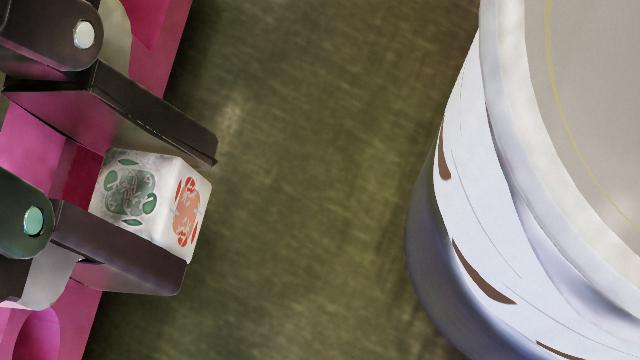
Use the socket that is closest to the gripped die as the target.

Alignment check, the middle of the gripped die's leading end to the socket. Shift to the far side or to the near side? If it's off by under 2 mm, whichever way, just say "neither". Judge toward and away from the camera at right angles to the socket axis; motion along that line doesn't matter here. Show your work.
Leading end at (110, 200), socket at (93, 170)
Gap along the axis ≈ 8.5 mm
Pushed straight in, it lands at (69, 192)
Its miss has a component of 19.0 px to the near side
Scale that way ≈ 2.53 px/mm
Offset = 19.0 / 2.53 = 7.5 mm
Answer: far side

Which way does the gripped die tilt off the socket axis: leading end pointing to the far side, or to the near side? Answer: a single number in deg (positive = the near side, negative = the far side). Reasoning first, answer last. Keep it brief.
Leading end at (110, 200)
10 mm back along its center line: (160, 209)
If it were straight, that would be at (160, 210)
The difference has a component of 0.7 px to the near side
At about 2.4 px/mm, that's 0.7 / 2.4 = 0.3 mm
Its back end leans asin(0.3 / 10) = 2° that way, so its leading end points to the far side
Answer: -2

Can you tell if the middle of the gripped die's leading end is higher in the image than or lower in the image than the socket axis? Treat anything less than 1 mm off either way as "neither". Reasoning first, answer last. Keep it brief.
Leading end at (110, 200), socket at (93, 170)
Gap along the axis ≈ 8.5 mm
Pushed straight in, it lands at (69, 192)
Its miss has a component of 26.3 px toward the bottom of the picture
Scale that way ≈ 5.48 px/mm
Offset = 26.3 / 5.48 = 4.8 mm
Answer: lower

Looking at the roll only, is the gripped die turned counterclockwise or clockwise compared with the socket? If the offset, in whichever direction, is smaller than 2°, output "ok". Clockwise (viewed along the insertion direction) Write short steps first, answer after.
Across its leading end, its midline runs from (98, 242) to (123, 158)
Matched to the socket, that would run from (98, 242) to (123, 158)
So it's rolled about 0°
Answer: ok
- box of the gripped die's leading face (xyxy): [79, 144, 141, 255]
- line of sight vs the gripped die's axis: 62°
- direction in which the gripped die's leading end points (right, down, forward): [-0.91, -0.15, 0.39]
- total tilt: 2°
